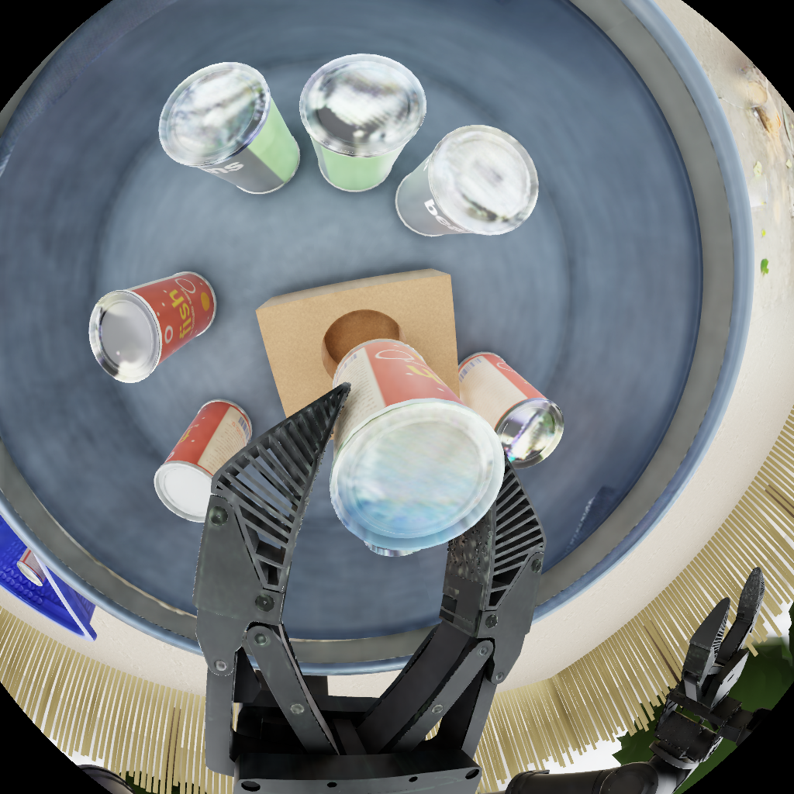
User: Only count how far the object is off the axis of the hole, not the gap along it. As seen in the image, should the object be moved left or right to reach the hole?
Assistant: Left
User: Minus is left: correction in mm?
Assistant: -5.4 mm
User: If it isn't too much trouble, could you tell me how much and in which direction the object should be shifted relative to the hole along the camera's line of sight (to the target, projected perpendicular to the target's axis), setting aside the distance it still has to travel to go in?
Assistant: 8.6 mm toward the camera
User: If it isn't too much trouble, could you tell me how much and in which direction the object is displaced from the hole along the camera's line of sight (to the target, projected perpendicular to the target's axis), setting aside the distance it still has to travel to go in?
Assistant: 8.6 mm away from the camera
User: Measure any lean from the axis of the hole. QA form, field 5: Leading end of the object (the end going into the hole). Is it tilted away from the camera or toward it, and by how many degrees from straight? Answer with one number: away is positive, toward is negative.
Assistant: 5°
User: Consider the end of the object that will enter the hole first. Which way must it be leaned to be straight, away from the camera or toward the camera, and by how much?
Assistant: Toward the camera, 5°
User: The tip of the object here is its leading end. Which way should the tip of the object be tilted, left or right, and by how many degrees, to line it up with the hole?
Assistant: Right, 2 degrees
